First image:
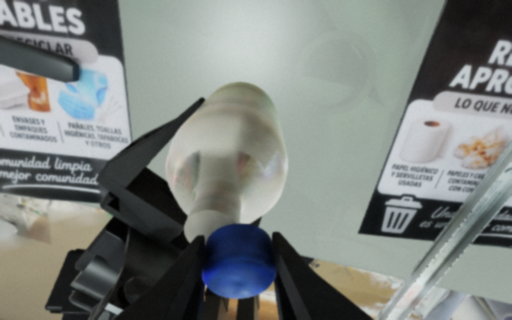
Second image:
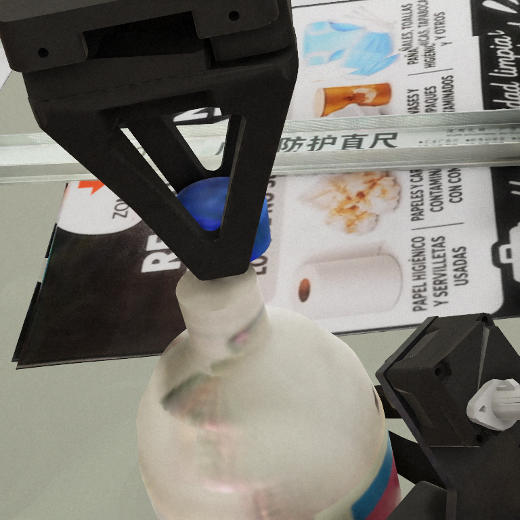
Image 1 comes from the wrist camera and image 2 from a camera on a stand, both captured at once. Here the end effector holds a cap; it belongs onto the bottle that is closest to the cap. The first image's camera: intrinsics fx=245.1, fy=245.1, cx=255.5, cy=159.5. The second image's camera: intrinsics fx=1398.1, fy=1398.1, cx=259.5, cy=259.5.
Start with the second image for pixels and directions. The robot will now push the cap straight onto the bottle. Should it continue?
No. Swing the cap's tail end 7° to the left and 4° toward the viewer, pivoting on its leading end. Move the cap 5.4 mm to the left and 11.8 mm toward the viewer. Then push it straight on.
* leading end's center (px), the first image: (239, 246)
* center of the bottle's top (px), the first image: (211, 232)
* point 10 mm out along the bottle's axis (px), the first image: (206, 249)
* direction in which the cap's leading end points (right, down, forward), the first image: [-0.07, -0.53, 0.85]
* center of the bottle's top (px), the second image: (216, 283)
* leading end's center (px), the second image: (223, 242)
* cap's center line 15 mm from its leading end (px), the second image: (217, 199)
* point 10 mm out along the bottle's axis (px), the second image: (208, 257)
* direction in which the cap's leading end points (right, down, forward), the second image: [0.10, 0.83, 0.55]
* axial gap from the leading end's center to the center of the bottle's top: 4.8 mm
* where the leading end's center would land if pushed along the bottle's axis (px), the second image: (226, 255)
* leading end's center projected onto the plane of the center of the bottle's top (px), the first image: (240, 238)
